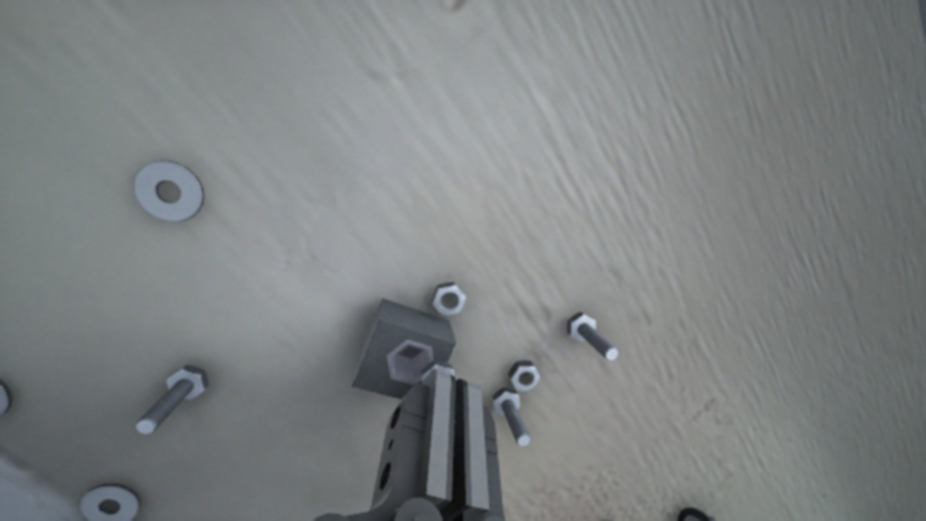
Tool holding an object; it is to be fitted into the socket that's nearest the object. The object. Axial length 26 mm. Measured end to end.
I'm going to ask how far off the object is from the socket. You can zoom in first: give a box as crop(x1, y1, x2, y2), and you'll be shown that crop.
crop(360, 290, 510, 440)
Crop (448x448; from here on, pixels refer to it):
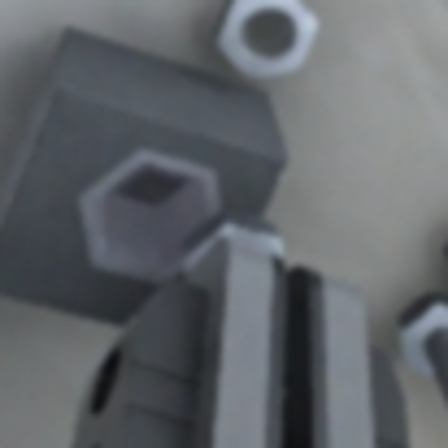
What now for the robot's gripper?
Shift the object 8.7 mm to the left and 5.6 mm nearer to the camera. Then guide it straight in.
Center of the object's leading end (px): (230, 254)
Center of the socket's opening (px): (153, 218)
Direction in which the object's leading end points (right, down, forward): [-0.20, -0.26, 0.94]
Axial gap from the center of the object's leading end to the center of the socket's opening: 1.7 mm
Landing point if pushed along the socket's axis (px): (229, 246)
